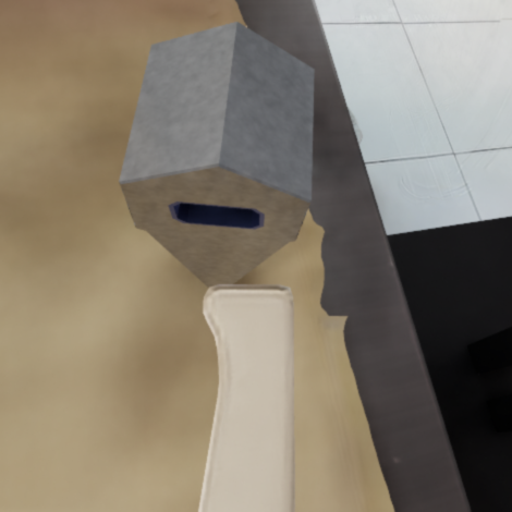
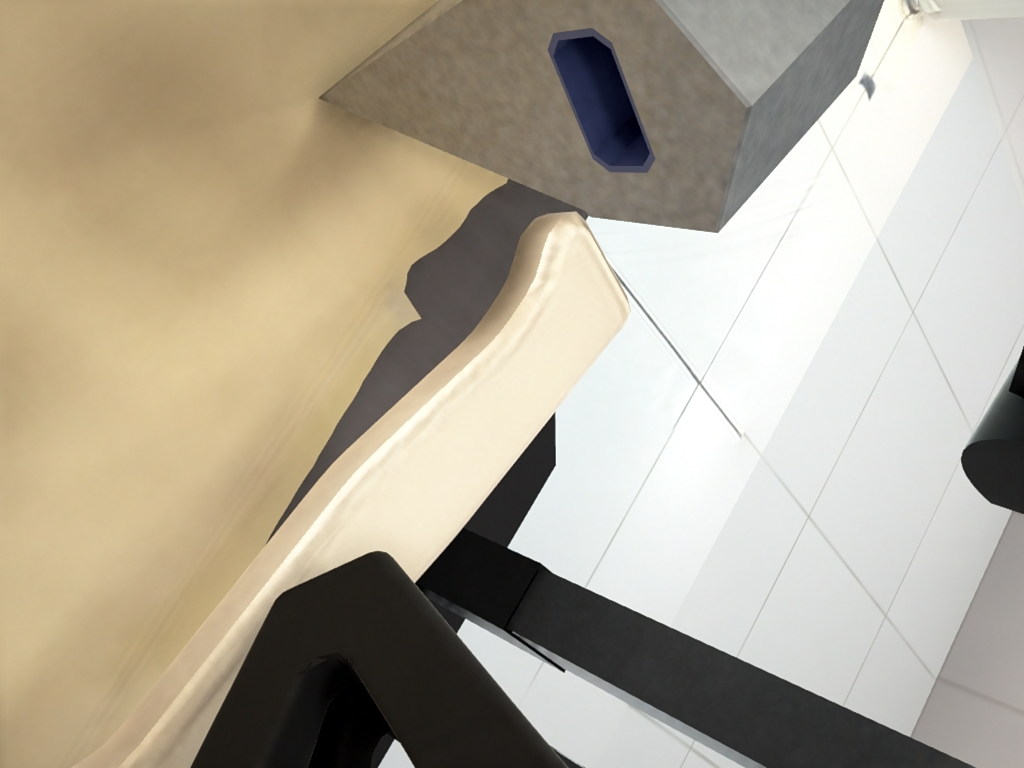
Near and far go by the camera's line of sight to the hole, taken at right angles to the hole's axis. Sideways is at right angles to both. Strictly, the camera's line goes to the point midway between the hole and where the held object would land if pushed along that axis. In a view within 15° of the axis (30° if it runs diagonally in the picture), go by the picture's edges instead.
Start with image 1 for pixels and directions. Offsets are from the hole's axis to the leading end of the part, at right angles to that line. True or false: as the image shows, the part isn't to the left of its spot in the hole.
True

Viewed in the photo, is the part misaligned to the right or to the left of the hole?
Right

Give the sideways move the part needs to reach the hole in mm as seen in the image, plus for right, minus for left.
-10 mm

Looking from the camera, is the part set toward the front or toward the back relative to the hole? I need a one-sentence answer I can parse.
It is set toward the front.

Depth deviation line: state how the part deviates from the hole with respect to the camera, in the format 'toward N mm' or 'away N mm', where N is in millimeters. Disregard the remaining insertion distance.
toward 13 mm

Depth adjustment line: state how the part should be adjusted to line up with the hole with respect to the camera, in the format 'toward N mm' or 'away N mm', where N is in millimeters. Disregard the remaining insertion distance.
away 13 mm
